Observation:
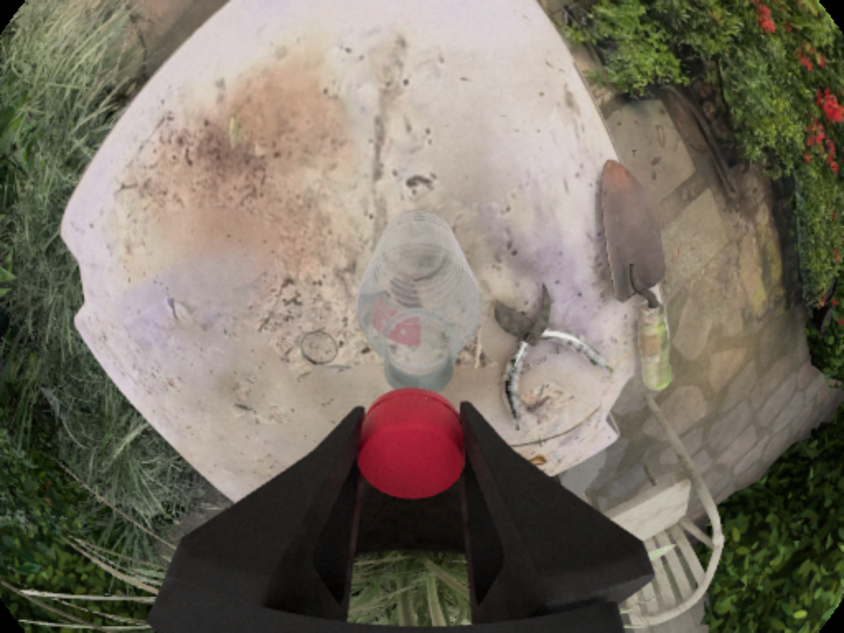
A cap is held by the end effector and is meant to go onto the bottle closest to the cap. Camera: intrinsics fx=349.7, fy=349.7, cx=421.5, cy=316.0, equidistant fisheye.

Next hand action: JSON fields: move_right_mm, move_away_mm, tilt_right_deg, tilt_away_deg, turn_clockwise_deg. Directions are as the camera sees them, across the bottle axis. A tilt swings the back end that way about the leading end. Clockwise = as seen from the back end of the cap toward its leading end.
{"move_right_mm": 1.9, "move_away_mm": -9.2, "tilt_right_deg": 1, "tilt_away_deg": 5, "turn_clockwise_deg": 0}
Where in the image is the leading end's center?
(412, 428)
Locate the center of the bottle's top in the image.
(418, 370)
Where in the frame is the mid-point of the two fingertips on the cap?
(412, 418)
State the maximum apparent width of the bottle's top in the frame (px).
69
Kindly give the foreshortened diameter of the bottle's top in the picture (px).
57
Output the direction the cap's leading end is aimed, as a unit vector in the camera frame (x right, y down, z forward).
[0.00, -0.35, 0.94]
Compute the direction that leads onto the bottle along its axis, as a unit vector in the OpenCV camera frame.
[-0.01, -0.43, 0.90]
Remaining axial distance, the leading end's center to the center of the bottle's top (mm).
20 mm
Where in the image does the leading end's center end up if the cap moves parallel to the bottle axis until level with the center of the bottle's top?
(413, 390)
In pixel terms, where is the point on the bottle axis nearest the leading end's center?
(418, 407)
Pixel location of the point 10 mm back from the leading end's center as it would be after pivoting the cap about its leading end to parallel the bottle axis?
(412, 450)
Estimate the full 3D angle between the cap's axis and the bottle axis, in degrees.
5
